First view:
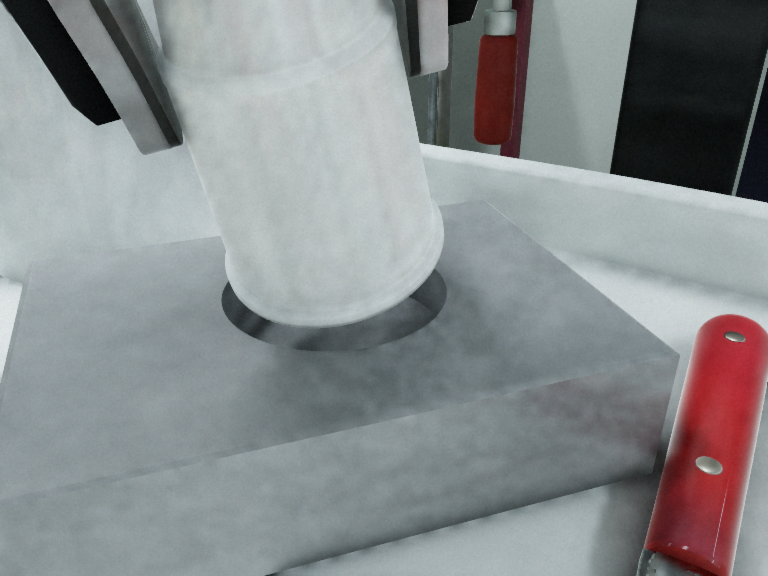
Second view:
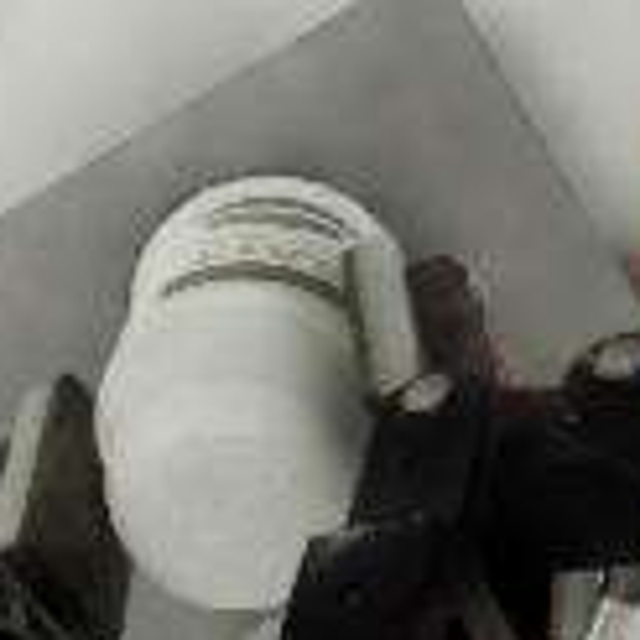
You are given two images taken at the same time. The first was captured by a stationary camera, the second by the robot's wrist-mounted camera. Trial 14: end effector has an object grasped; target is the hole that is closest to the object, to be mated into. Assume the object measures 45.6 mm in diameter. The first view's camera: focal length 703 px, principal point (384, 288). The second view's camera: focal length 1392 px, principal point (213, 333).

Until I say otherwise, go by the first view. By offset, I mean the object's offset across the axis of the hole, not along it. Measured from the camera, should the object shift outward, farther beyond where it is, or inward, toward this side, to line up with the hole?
Outward

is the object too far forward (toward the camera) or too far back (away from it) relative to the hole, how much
too far forward, 0.7 mm

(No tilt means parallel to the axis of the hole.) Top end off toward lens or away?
toward
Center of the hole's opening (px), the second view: (268, 312)
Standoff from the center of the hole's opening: 10.7 mm
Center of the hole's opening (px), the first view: (335, 288)
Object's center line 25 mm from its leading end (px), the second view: (260, 370)
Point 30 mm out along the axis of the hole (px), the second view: (270, 310)
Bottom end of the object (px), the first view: (335, 245)
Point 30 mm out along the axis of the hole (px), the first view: (329, 155)
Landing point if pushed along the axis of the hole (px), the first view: (337, 290)
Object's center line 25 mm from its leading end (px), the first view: (307, 146)

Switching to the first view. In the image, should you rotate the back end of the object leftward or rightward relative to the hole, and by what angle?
Rightward, 10°

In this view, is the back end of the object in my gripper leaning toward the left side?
Yes
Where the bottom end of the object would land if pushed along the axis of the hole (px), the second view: (271, 315)
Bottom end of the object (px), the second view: (272, 315)

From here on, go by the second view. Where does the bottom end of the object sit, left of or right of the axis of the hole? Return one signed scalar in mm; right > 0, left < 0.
0.6

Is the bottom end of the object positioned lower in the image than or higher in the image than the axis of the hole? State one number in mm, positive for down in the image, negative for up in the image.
0.6

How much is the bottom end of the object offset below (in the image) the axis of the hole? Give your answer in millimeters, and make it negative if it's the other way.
0.6
